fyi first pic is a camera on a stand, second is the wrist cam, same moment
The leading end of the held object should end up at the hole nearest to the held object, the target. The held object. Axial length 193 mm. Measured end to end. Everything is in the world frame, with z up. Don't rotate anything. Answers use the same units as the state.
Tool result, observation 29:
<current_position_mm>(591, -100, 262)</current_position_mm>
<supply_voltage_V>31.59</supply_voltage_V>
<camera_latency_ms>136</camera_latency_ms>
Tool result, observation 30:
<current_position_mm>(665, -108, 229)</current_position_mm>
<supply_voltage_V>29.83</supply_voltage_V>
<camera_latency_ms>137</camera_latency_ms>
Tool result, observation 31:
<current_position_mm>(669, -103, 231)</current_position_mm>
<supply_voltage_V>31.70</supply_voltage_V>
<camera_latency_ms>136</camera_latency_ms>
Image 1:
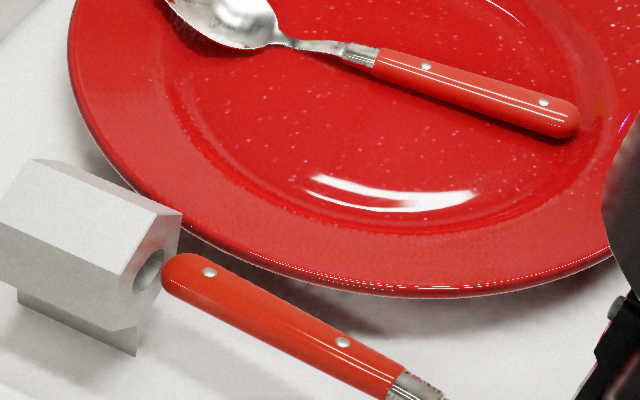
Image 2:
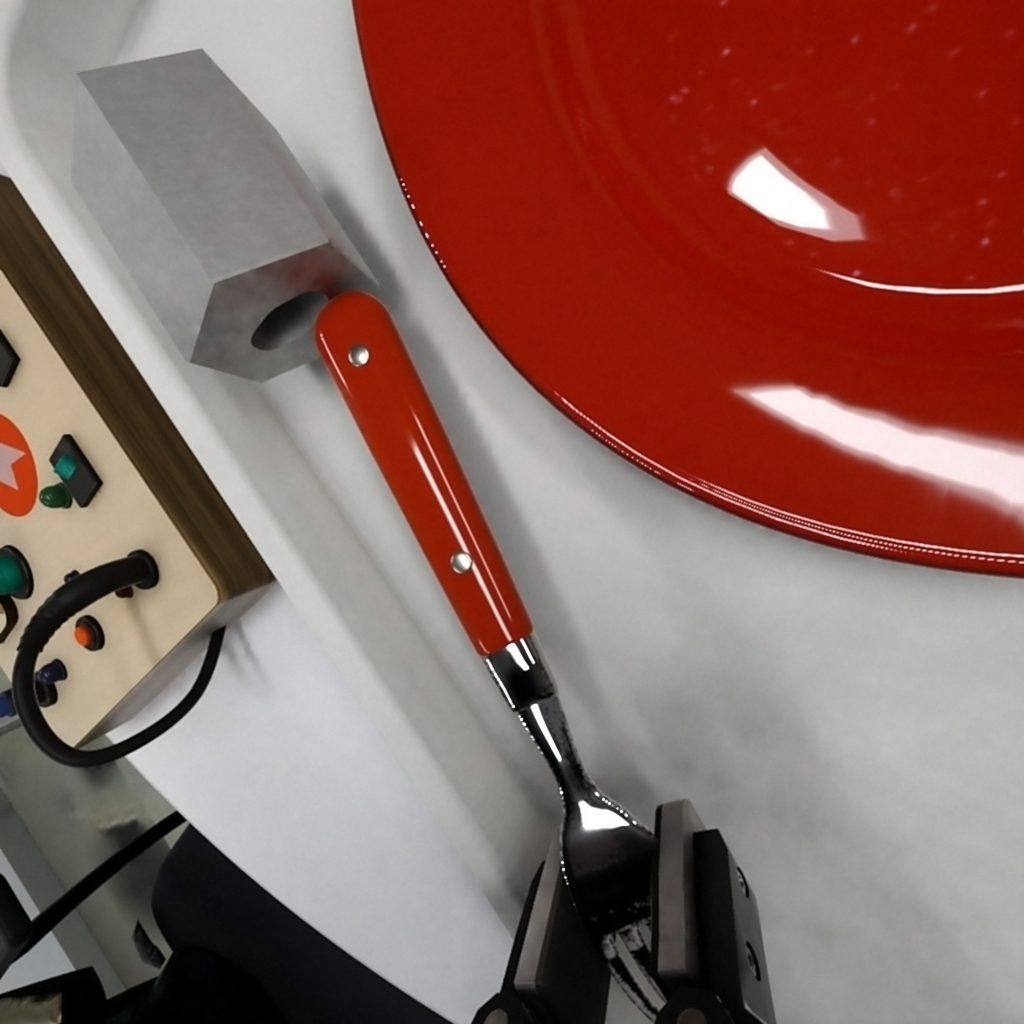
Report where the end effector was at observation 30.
(665, -108, 229)
